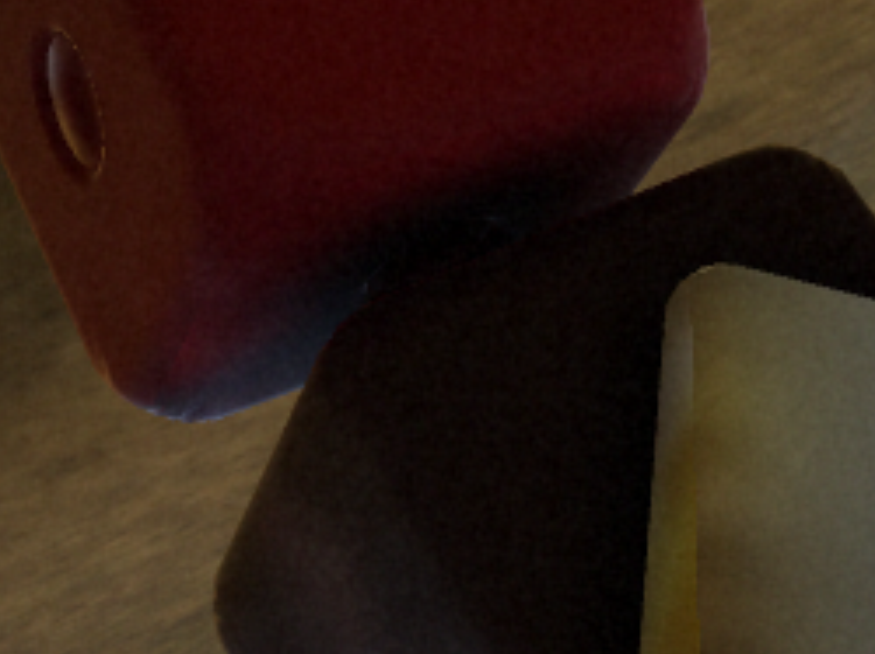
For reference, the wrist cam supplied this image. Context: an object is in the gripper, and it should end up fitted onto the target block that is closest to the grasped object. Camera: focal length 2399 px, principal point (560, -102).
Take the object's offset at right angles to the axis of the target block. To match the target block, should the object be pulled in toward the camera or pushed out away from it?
Pulled in

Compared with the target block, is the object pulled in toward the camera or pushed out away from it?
Pushed out

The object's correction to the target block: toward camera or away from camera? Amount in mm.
Toward camera, 7.5 mm.

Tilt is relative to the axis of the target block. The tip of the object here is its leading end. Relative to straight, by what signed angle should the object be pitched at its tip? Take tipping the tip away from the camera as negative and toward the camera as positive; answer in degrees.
+2.9°

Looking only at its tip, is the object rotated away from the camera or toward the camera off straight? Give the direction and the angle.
Away from the camera, 2.9°

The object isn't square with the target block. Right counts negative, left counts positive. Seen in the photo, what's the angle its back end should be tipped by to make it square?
5.1°

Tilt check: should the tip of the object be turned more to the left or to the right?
right

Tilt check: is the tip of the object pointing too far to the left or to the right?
left
